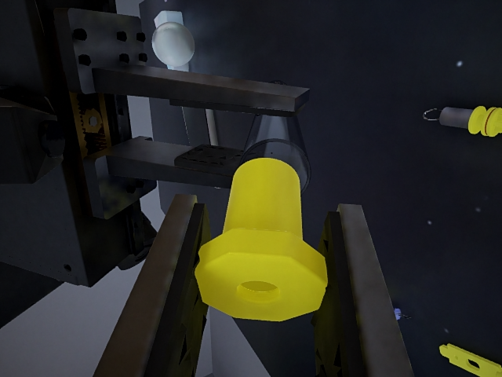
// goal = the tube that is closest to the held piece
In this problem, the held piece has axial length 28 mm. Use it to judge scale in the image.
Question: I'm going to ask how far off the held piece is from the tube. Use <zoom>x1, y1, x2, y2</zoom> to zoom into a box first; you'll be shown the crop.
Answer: <zoom>100, 70, 380, 350</zoom>
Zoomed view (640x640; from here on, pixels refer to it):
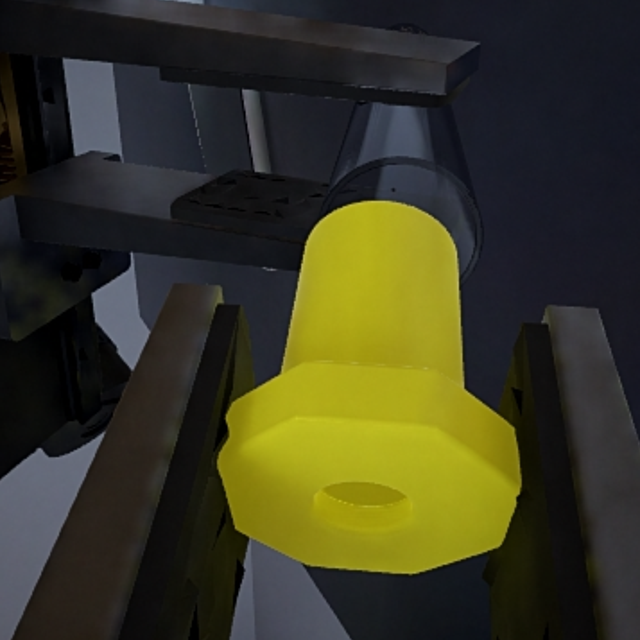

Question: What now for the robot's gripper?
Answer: Tilt the held piece's back end 20° toward the camera, pivoting on its leading end. Move the held piece 2 mm right. Then push it straight in.
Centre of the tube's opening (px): (399, 239)
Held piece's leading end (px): (380, 257)
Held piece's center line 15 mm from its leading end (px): (372, 371)
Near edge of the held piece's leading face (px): (383, 198)
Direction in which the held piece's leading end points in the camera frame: [0.08, -0.70, 0.71]
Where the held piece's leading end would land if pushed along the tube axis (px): (382, 237)
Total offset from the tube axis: 2 mm
